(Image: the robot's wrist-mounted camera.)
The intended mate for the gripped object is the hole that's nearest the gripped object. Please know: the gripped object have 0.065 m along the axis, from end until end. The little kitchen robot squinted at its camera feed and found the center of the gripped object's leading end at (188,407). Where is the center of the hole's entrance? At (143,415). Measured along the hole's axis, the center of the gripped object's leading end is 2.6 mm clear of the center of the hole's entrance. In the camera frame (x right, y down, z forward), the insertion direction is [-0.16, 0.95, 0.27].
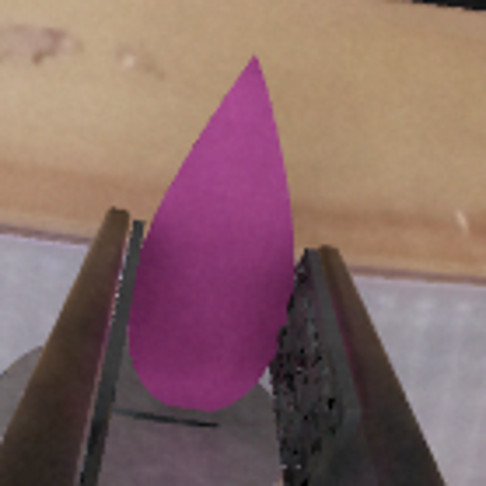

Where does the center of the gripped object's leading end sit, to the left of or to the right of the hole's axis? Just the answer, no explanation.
Right
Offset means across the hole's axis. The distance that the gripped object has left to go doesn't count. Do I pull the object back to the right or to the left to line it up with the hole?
left
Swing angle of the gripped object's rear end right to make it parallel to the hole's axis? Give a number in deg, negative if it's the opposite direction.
1
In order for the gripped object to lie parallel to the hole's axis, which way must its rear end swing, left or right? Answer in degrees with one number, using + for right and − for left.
1
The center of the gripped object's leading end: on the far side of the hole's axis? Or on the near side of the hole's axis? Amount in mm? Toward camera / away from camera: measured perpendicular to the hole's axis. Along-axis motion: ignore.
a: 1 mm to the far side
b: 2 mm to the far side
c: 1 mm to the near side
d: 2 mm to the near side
b
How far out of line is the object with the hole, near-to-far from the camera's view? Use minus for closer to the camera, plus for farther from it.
+2 mm
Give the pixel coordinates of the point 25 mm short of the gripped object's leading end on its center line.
(212,287)
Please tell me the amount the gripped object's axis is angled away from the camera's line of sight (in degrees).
54°
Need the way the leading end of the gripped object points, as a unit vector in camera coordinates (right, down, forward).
[-0.15, 0.96, 0.24]
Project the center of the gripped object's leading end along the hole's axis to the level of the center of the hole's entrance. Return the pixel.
(186,418)
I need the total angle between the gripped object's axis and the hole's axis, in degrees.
2°
